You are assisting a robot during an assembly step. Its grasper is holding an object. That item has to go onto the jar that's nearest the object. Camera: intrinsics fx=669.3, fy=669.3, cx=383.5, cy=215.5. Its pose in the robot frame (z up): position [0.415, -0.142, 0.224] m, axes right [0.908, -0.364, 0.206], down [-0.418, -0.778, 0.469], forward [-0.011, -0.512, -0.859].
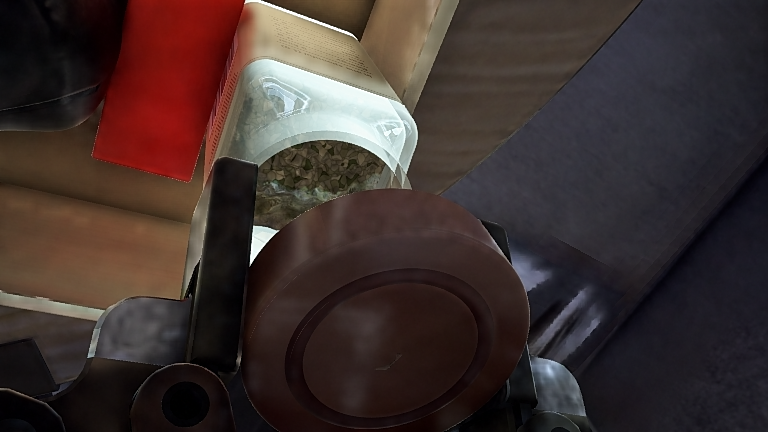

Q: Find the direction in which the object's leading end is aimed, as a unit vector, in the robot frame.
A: [0.00, 0.07, -1.00]
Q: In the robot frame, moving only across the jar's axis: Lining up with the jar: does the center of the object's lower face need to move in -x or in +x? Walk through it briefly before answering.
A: Move right ≈ -4.7 mm, along [0.99, -0.16, 0.00]
Move away from the camera ≈ -0.9 mm, along [-0.16, -0.99, 0.00]
x: -4.7 × 0.99 + -0.9 × -0.16 = -4.5 mm
Answer: -x
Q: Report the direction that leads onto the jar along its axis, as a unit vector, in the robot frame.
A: [0.00, 0.00, -1.00]
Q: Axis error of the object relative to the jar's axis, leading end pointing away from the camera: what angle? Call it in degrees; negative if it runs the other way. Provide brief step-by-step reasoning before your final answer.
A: If it were straight, the object would be seen about 37° from end-on
It's seen about 41° from end-on
Its rear end leans 41 - 37 = 4° away from the camera, so its leading end points toward the camera
Answer: -4
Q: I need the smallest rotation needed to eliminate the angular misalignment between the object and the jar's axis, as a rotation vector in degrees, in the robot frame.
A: [-4, 0, 0]
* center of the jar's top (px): (322, 219)
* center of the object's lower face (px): (374, 303)
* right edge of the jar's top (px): (413, 192)
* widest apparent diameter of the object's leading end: 270 px
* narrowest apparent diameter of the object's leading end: 203 px
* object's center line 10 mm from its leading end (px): (388, 344)
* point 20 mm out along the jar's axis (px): (336, 273)
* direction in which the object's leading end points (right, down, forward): [-0.23, -0.52, 0.82]
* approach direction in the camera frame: [-0.21, -0.47, 0.86]
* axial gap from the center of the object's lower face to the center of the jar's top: 30.3 mm
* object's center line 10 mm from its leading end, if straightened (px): (387, 341)
